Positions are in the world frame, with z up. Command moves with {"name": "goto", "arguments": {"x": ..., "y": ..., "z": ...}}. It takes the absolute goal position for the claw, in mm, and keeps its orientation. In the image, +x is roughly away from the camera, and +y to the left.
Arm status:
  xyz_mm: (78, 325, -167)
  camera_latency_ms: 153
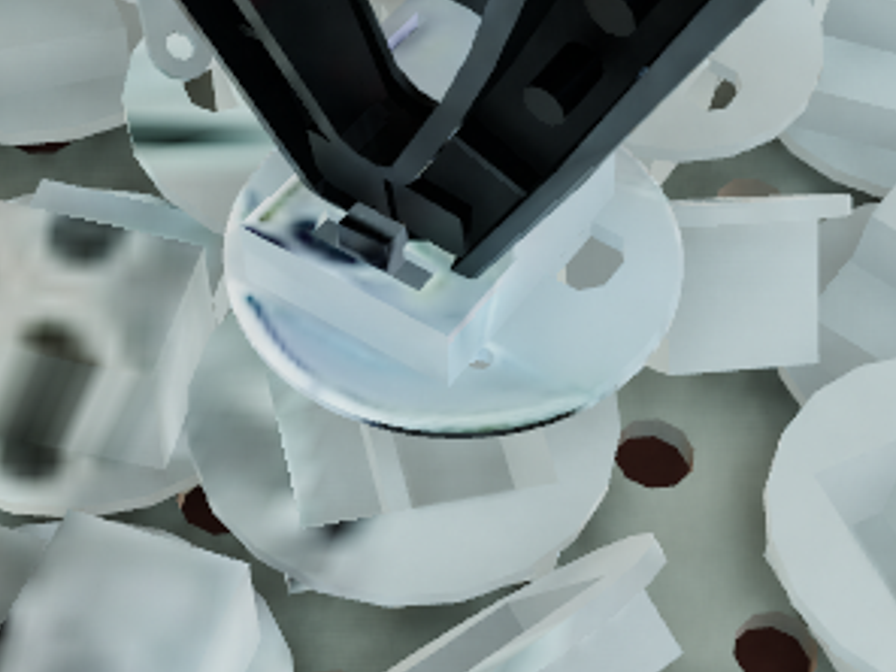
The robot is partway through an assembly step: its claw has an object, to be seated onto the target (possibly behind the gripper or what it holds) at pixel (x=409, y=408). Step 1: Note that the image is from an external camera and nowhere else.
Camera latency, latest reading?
153 ms
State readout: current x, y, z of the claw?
(78, 325, -167)
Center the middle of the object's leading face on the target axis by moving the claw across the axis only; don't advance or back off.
{"name": "goto", "arguments": {"x": 73, "y": 327, "z": -167}}
